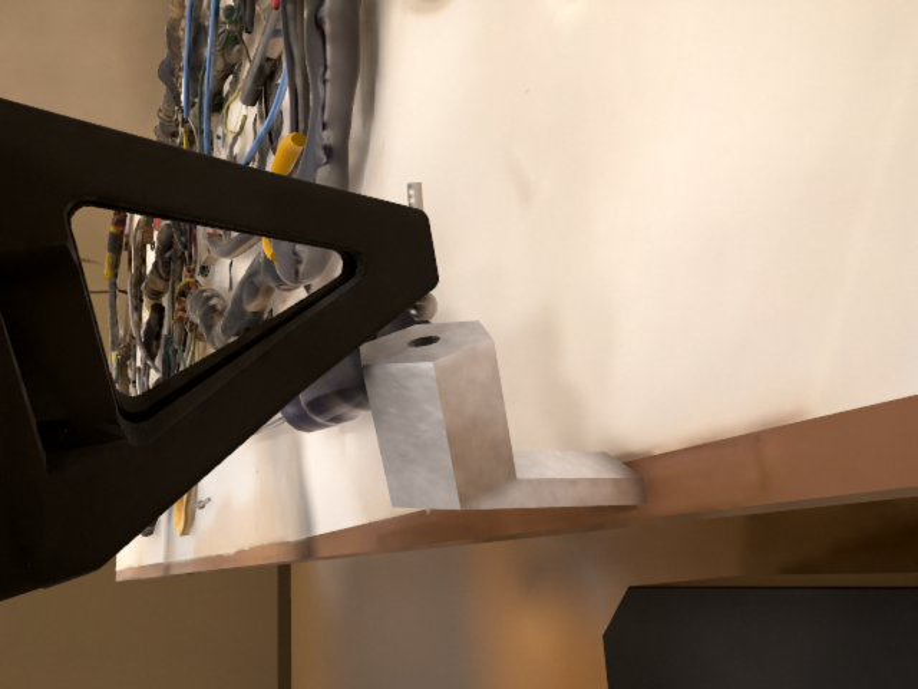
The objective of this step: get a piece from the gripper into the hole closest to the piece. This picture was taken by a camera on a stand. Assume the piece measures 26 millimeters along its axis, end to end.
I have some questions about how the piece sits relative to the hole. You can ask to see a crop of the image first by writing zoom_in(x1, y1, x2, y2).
zoom_in(320, 160, 570, 410)
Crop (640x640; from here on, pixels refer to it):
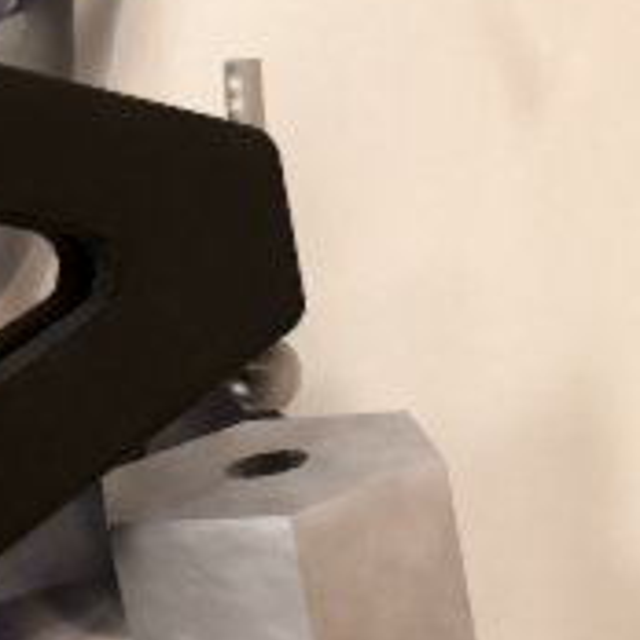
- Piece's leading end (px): (266, 408)
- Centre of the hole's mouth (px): (266, 464)
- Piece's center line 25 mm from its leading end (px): (245, 72)
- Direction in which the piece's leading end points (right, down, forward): [0.05, 0.99, 0.13]
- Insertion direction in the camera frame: [0.17, 0.94, 0.28]
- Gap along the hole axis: 4.3 mm
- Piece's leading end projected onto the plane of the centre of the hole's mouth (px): (276, 462)
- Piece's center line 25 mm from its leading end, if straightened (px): (203, 78)
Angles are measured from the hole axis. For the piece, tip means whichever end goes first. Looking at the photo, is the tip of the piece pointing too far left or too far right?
It's pointing too far left.
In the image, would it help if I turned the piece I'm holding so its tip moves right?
Yes
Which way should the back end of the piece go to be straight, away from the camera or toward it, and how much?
Toward the camera, 9 degrees.
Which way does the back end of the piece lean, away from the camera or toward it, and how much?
Away from the camera, 9 degrees.
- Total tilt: 11°
